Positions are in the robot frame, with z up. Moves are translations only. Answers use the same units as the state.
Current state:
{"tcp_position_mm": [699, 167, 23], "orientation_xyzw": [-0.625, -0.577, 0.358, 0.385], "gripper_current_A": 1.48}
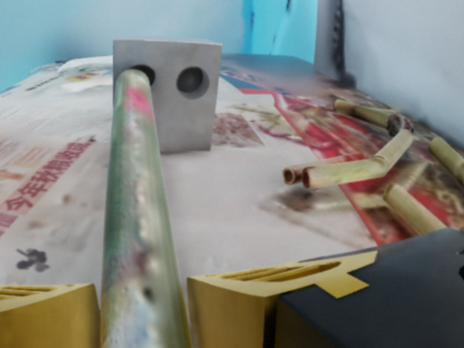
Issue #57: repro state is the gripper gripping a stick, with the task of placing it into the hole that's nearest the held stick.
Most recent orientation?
[-0.625, -0.577, 0.358, 0.385]
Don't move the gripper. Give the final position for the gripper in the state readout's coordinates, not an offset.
[699, 167, 23]
